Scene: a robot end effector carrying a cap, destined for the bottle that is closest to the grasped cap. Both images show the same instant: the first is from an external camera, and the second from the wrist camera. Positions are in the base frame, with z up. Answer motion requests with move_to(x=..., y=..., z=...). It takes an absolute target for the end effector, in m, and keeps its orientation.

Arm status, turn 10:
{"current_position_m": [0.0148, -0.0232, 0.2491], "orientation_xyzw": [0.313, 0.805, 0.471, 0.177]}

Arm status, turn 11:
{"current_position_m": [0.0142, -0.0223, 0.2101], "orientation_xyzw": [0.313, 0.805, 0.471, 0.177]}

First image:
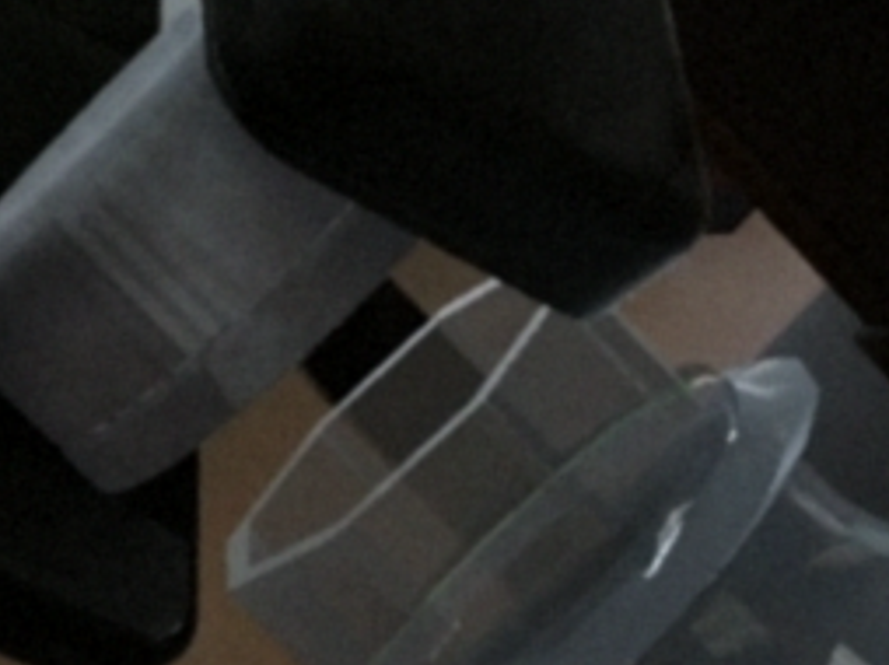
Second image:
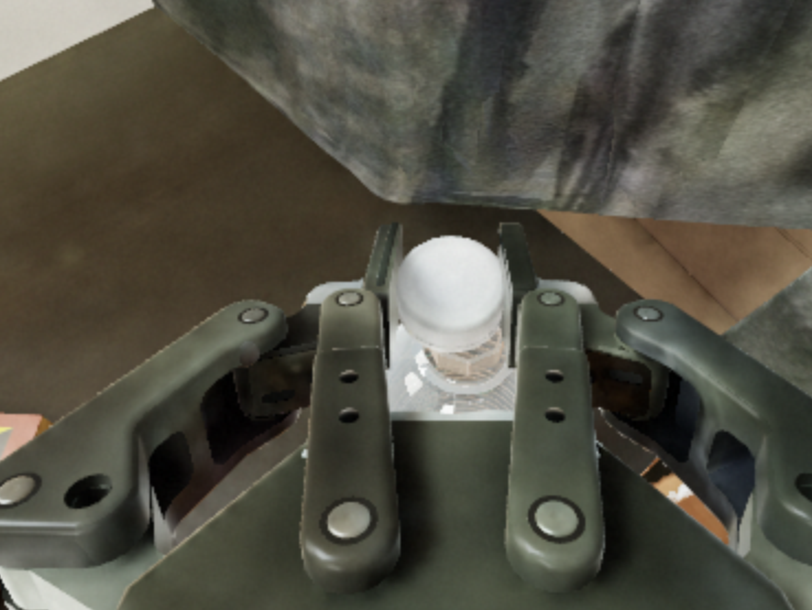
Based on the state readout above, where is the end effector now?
[0.0142, -0.0223, 0.2101]

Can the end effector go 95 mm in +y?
move_to(x=0.0142, y=0.0727, z=0.2101)

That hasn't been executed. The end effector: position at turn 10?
[0.0148, -0.0232, 0.2491]

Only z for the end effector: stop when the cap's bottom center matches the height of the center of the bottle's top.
move_to(x=0.0142, y=-0.0223, z=0.2022)
